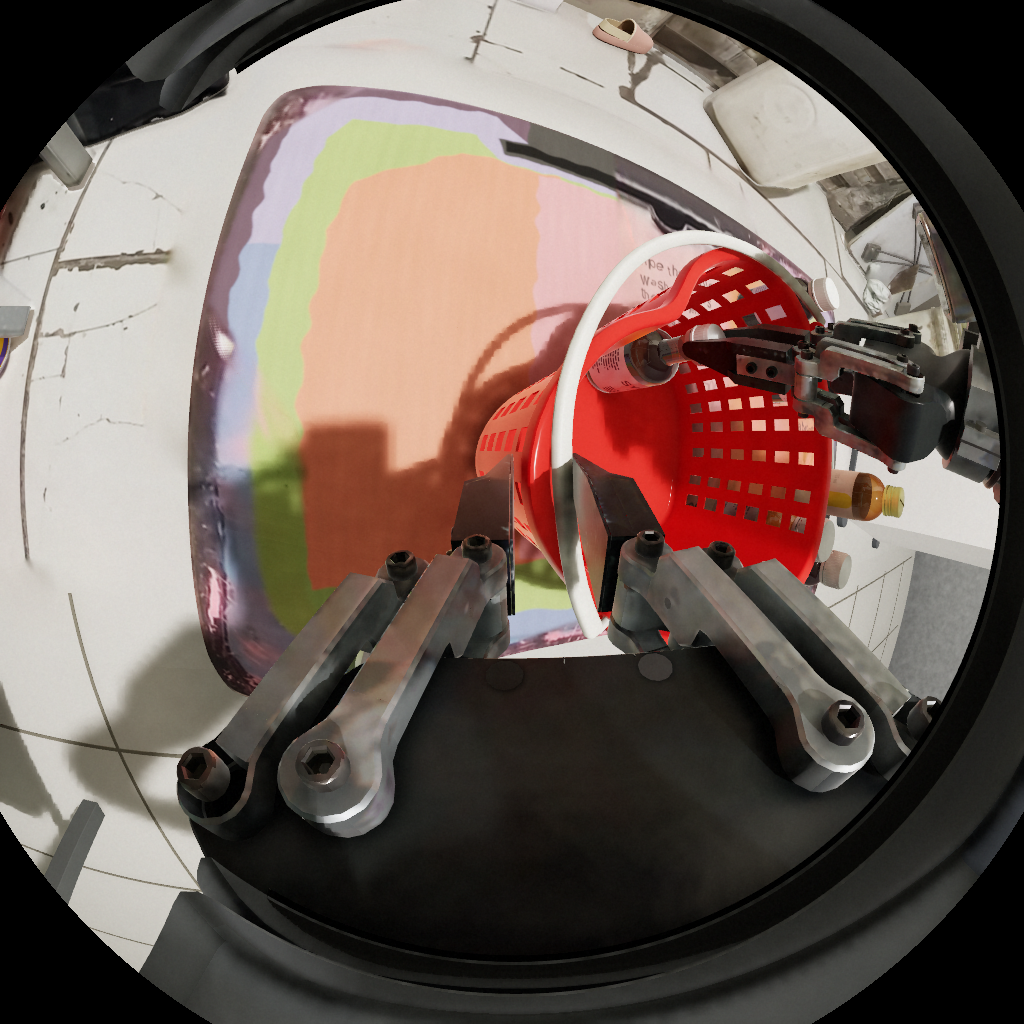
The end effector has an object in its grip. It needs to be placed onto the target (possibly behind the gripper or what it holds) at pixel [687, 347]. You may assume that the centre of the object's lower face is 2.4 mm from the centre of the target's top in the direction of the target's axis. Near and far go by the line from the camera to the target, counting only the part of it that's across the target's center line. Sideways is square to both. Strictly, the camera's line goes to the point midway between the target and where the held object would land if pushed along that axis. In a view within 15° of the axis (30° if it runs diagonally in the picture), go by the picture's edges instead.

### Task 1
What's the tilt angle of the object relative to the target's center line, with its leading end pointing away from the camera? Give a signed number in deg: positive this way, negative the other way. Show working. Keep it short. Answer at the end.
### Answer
Leading end at (695, 347)
10 mm back along its center line: (710, 344)
If it were straight, that would be at (709, 344)
The difference has a component of 1.6 px further from the camera
At about 1.15 px/mm, that's 1.6 / 1.15 = 1.4 mm
Its rear end leans asin(1.4 / 10) = 8° that way, so its leading end points nearer to the camera
Answer: -8
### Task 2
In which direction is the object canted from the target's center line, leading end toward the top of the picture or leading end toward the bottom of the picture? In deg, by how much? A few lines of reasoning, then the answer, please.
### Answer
Leading end at (695, 347)
10 mm back along its center line: (710, 344)
If it were straight, that would be at (709, 344)
The difference has a component of 0.3 px toward the top of the picture
At about 1.9 px/mm, that's 0.3 / 1.9 = 0.2 mm
Its rear end leans asin(0.2 / 10) = 1° that way, so its leading end points toward the bottom of the picture
Answer: down, 1°
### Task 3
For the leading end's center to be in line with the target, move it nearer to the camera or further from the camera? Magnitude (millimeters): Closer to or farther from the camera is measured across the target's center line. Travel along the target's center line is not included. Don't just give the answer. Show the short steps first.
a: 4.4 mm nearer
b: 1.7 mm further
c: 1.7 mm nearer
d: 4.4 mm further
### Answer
Leading end at (695, 347), target at (687, 347)
Gap along the axis ≈ 2.4 mm
Pushed straight on, it lands at (692, 348)
Its miss has a component of 5.2 px further from the camera
Scale that way ≈ 1.18 px/mm
Offset = 5.2 / 1.18 = 4.4 mm
Answer: a
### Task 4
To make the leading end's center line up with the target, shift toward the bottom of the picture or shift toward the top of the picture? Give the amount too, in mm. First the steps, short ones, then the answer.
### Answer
Leading end at (695, 347), target at (687, 347)
Gap along the axis ≈ 2.4 mm
Pushed straight on, it lands at (692, 348)
Its miss has a component of 1.8 px toward the bottom of the picture
Scale that way ≈ 1.83 px/mm
Offset = 1.8 / 1.83 = 1.0 mm
Answer: up, 1.0 mm
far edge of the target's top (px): (695, 345)
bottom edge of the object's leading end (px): (701, 366)
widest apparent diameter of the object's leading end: 39 px
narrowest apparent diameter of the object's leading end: 20 px
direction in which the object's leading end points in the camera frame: [-0.48, -0.07, 0.87]
